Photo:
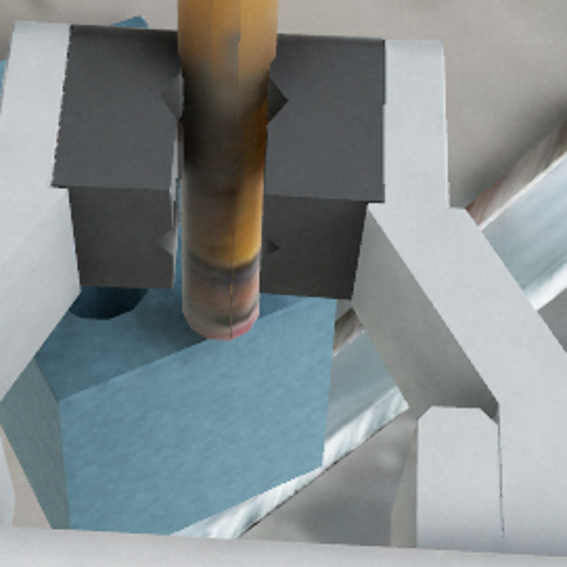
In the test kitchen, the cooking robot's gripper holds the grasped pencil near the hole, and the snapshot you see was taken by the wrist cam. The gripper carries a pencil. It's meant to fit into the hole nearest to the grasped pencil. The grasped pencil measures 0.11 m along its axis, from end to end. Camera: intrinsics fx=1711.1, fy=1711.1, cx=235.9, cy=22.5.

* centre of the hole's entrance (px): [100, 280]
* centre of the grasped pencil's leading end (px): [220, 313]
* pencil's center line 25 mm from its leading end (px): [223, 200]
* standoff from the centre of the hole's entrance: 3 mm
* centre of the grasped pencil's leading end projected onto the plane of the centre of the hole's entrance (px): [220, 331]
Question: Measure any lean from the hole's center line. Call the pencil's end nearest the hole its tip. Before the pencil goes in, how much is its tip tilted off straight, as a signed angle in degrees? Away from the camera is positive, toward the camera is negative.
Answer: +13°
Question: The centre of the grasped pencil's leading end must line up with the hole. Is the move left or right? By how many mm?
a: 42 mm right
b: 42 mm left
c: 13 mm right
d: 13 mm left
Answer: d
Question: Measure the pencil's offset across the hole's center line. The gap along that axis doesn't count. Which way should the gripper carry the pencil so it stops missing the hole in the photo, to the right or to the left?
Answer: It should carry it to the left.
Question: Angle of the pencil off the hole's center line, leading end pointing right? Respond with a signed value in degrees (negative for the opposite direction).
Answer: 0
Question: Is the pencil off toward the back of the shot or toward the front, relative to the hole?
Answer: Toward the front
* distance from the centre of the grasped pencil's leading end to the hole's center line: 15 mm
